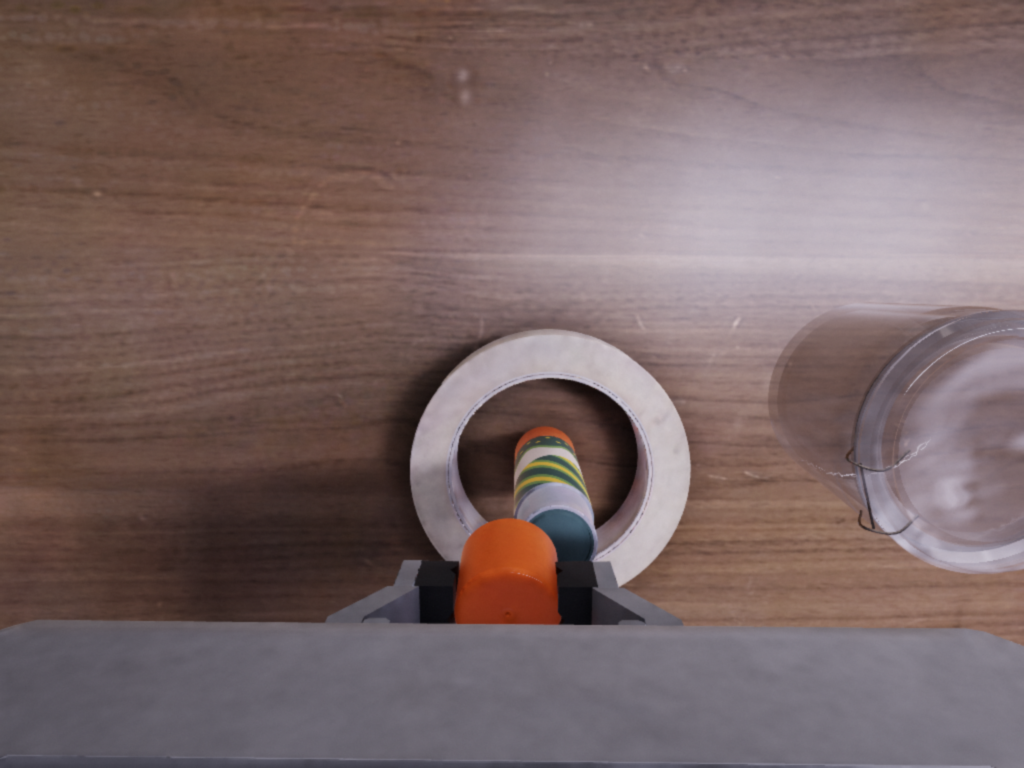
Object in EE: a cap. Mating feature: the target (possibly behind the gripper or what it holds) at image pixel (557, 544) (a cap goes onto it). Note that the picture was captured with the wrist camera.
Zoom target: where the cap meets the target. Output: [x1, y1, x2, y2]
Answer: [400, 410, 690, 700]
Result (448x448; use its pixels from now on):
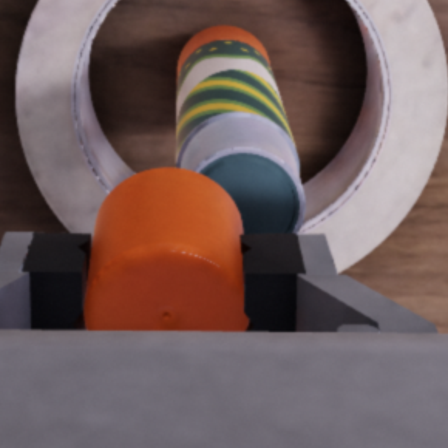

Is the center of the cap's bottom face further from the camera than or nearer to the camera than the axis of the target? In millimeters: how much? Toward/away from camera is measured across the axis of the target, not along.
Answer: Nearer, 2.6 mm

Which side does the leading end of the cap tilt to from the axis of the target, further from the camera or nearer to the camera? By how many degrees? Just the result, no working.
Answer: Nearer, 8 degrees

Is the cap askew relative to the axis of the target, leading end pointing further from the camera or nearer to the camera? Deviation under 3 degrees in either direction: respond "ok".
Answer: Nearer

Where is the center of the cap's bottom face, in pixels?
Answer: x=168, y=232

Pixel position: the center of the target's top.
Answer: x=242, y=207

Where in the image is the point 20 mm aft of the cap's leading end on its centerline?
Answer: x=167, y=301

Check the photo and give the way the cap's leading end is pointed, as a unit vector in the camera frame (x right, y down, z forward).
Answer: [0.01, -0.31, 0.95]

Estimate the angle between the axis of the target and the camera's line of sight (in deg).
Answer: 23 degrees

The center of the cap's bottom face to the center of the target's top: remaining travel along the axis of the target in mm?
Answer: 15.5 mm

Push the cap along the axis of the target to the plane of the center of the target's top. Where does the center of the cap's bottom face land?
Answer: x=169, y=198

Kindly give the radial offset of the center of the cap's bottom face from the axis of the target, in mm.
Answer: 14.3 mm
